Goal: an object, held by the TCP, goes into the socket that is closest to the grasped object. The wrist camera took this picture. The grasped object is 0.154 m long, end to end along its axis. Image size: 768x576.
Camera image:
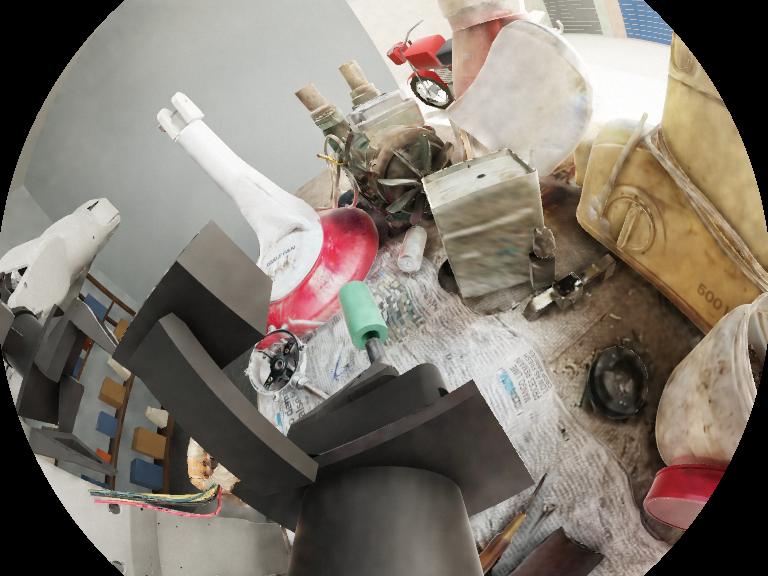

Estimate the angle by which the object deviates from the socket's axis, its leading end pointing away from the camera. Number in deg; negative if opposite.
-3.4

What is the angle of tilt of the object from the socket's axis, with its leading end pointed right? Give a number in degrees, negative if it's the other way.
2.1

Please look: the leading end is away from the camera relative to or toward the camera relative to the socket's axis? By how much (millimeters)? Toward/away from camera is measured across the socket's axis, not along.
away, 2.2 mm

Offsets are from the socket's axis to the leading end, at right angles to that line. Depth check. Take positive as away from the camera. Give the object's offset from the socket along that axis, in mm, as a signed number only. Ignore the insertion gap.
+2.2

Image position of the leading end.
(372, 341)

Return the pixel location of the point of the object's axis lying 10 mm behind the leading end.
(376, 352)

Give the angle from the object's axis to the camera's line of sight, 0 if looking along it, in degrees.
55.6°

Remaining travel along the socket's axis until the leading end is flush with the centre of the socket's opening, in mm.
2.4 mm

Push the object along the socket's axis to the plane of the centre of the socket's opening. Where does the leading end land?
(371, 339)

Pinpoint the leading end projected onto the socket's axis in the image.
(371, 340)

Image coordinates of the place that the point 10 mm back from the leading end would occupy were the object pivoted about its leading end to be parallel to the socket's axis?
(376, 351)

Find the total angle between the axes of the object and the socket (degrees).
4.0°
